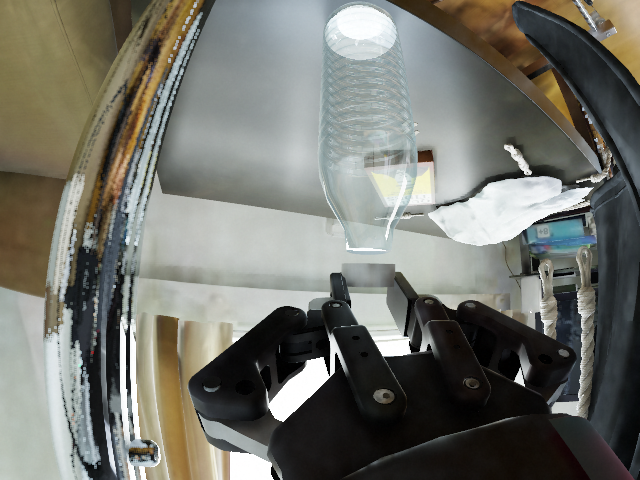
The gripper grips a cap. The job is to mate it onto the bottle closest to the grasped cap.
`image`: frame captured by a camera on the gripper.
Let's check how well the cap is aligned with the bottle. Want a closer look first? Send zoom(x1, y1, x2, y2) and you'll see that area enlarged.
zoom(320, 220, 420, 320)
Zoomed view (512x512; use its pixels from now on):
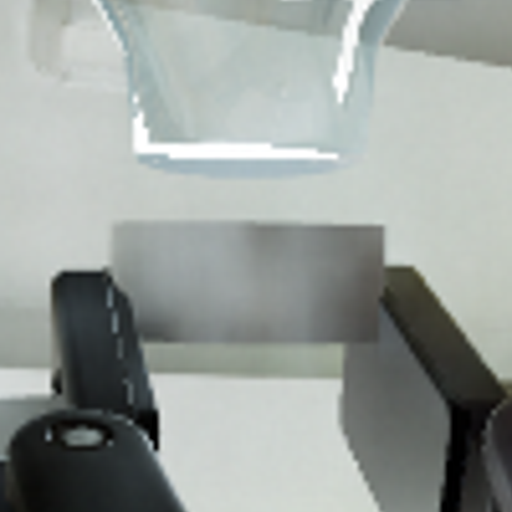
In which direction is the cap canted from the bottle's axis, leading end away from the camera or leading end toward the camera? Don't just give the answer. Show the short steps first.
If it were straight, the cap would be seen about 82° from end-on
It's seen about 89° from end-on
Its rear end leans 89 - 82 = 7° away from the camera, so its leading end points toward the camera
Answer: Toward
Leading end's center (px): (248, 224)
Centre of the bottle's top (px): (251, 158)
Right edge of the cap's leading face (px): (385, 225)
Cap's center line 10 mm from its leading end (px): (246, 318)
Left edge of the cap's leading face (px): (110, 223)
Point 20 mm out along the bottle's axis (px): (250, 345)
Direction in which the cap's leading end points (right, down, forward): [0.02, -1.00, 0.10]
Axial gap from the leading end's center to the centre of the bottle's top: 7.1 mm
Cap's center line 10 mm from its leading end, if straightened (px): (247, 318)
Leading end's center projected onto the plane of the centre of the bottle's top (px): (248, 159)
